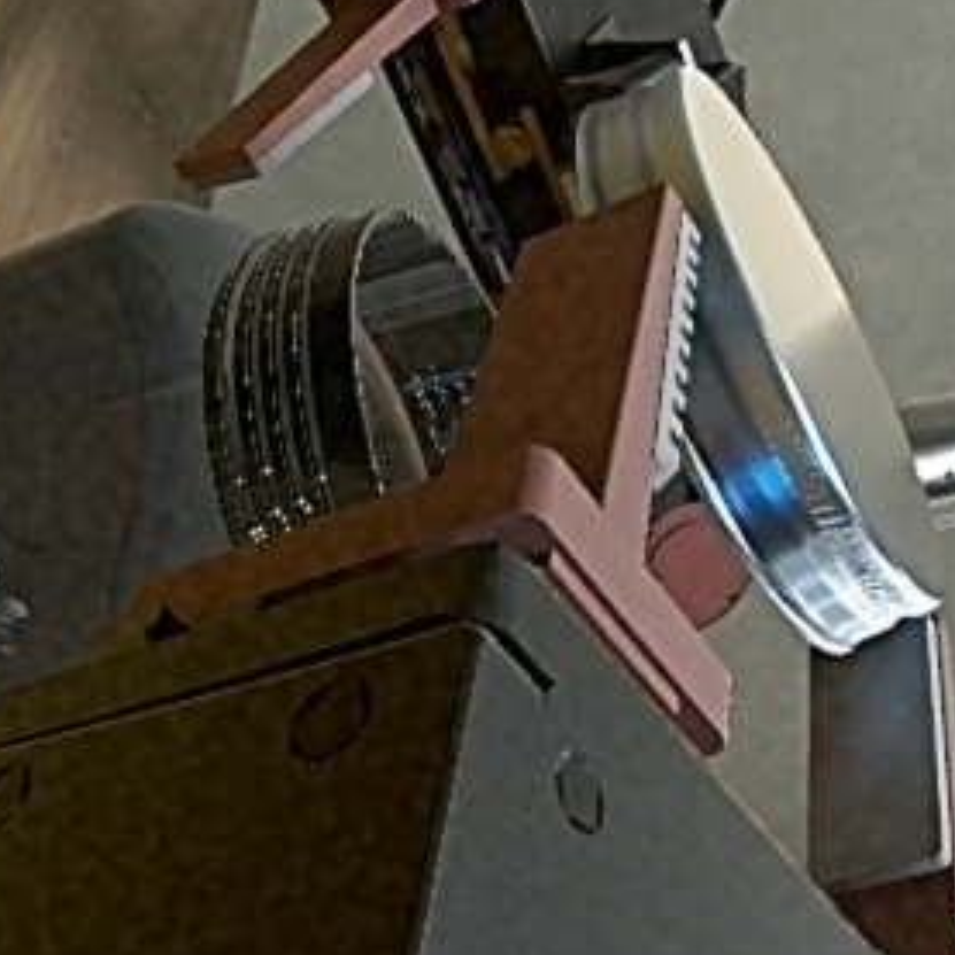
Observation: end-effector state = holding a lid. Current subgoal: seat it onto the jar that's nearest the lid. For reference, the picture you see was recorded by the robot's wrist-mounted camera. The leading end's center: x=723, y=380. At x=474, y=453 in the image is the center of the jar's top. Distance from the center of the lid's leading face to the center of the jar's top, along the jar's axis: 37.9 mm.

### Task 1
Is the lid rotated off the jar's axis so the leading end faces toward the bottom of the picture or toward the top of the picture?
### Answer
down
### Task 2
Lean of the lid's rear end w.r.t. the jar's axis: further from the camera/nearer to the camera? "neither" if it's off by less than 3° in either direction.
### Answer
nearer
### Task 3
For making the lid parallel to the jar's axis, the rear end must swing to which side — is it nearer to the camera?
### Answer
no
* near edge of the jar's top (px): x=377, y=482
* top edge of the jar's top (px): x=402, y=202
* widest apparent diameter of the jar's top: 527 px
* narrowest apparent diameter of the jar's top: 169 px
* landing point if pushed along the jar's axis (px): x=474, y=455
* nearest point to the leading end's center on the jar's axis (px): x=723, y=379
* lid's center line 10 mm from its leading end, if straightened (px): x=791, y=359
